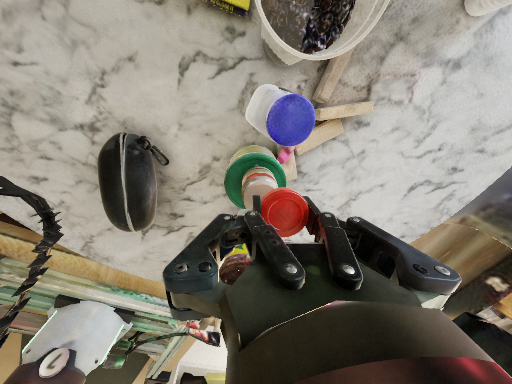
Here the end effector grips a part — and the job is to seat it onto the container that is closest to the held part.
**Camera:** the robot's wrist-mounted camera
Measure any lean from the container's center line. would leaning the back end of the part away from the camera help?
yes

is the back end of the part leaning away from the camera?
no
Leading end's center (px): [281, 209]
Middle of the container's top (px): [261, 200]
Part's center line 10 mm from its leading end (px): [283, 213]
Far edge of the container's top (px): [265, 215]
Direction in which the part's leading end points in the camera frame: [-0.03, -0.24, 0.97]
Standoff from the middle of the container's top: 28.8 mm
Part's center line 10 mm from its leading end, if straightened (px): [283, 216]
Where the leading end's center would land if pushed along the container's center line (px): [276, 195]
